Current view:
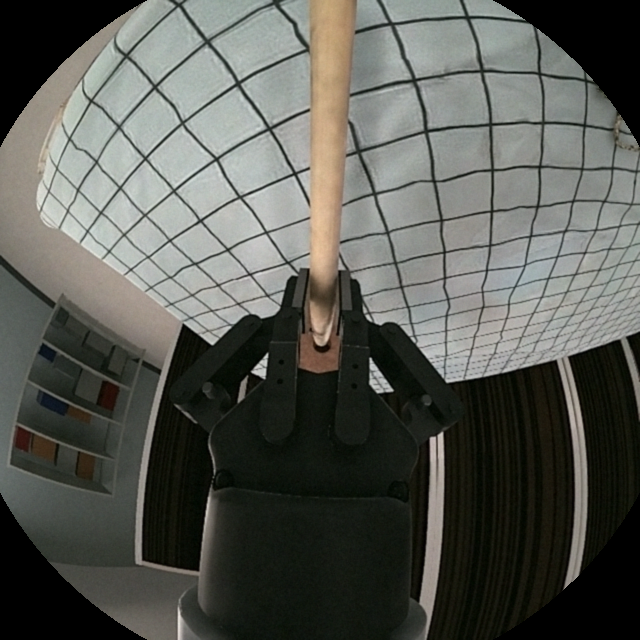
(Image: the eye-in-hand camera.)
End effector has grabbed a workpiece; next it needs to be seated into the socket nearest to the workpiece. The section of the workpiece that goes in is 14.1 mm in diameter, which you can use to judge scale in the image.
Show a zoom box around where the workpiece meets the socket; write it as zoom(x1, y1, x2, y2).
zoom(270, 270, 370, 370)
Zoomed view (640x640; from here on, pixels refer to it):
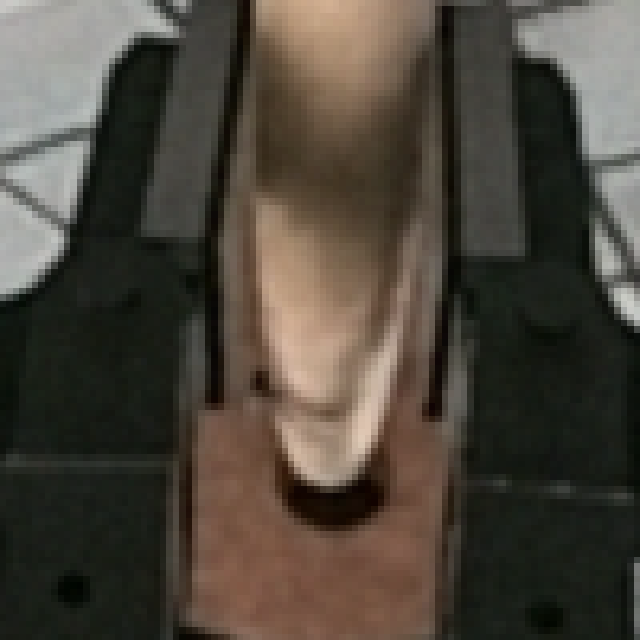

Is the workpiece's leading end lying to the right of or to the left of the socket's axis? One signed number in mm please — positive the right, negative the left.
-0.7

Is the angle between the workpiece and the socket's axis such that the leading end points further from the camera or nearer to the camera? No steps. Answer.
nearer

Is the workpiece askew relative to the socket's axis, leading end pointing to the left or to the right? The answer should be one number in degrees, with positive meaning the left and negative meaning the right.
2

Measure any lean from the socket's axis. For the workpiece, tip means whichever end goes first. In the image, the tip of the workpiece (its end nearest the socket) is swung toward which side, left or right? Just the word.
left

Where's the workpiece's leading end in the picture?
(328, 453)

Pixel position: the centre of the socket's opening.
(333, 476)

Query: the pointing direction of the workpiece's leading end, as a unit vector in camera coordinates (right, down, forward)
[-0.02, 0.59, 0.80]

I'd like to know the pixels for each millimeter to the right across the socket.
7.1

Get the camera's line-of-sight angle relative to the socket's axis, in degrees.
27°

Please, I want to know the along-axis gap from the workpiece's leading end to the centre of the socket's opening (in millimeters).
11.5 mm

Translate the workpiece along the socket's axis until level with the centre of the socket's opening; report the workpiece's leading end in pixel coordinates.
(329, 490)
